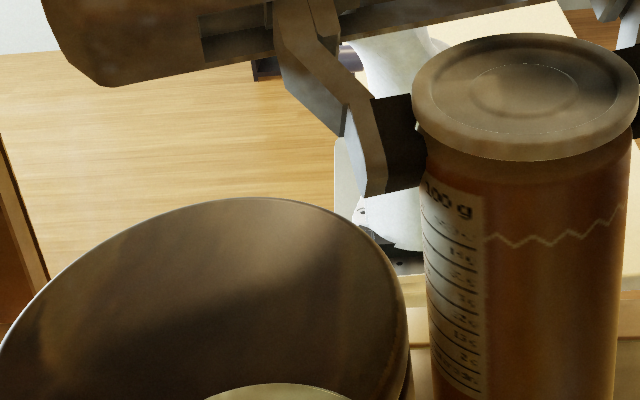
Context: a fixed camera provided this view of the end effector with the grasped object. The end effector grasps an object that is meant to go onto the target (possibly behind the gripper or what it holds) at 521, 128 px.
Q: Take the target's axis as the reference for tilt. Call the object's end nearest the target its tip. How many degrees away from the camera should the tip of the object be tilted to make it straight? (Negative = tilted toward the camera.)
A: -3°
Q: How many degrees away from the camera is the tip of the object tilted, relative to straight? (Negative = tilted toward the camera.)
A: 3°
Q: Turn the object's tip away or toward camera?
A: toward
